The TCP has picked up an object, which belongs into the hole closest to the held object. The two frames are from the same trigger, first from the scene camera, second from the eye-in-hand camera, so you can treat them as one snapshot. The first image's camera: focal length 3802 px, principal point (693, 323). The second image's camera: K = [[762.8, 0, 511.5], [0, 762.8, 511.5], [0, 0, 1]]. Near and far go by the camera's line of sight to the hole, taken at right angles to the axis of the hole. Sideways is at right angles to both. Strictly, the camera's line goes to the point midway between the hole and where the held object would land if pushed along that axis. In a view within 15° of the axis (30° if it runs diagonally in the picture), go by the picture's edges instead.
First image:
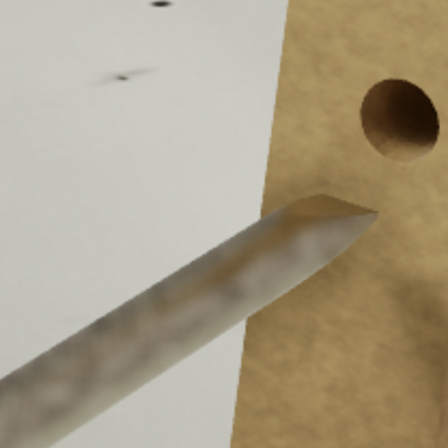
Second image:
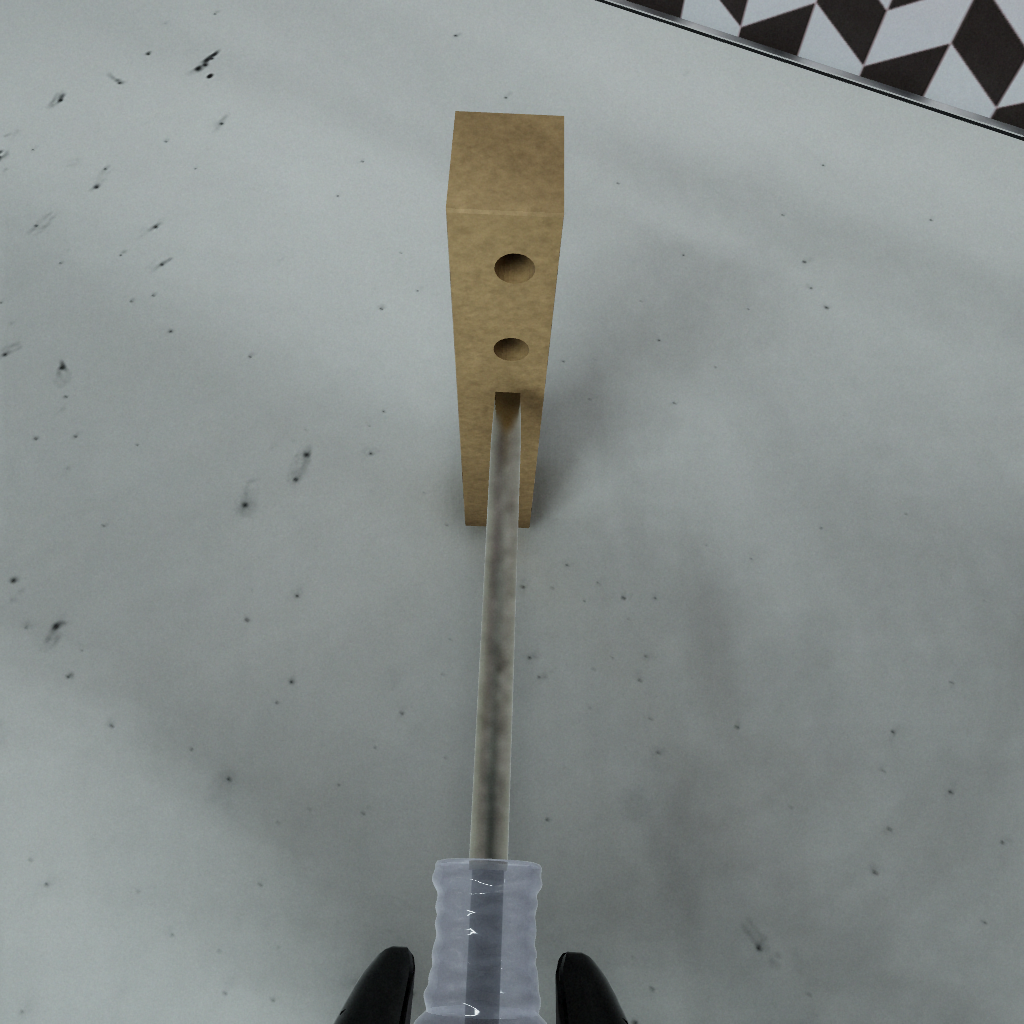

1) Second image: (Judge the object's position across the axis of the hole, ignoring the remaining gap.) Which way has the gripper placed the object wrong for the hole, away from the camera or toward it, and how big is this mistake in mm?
Away from the camera, 5 mm.
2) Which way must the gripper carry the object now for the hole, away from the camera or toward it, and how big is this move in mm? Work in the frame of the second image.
Toward the camera, 5 mm.
